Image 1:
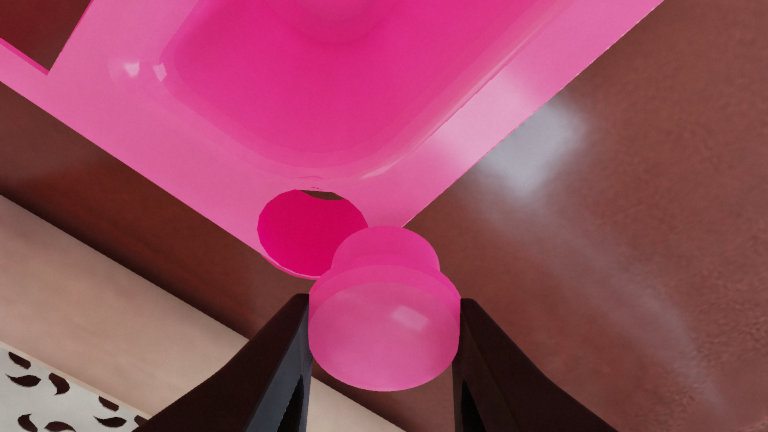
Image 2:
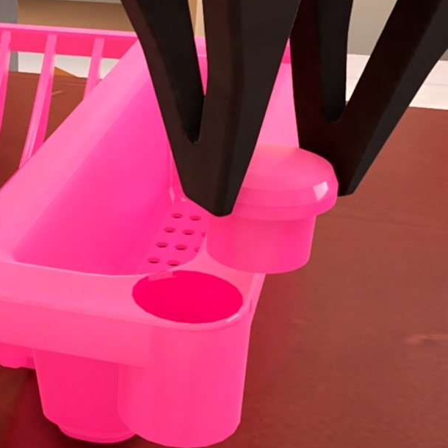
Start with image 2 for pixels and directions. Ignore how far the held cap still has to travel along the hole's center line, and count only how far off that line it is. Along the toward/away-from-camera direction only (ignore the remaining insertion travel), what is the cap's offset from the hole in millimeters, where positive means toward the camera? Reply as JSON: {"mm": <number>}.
{"mm": -7}
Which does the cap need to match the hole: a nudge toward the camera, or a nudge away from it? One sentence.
It needs a nudge toward the camera.
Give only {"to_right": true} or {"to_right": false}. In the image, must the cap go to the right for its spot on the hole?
{"to_right": false}
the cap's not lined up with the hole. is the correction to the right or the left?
to the left
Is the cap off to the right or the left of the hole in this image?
The right
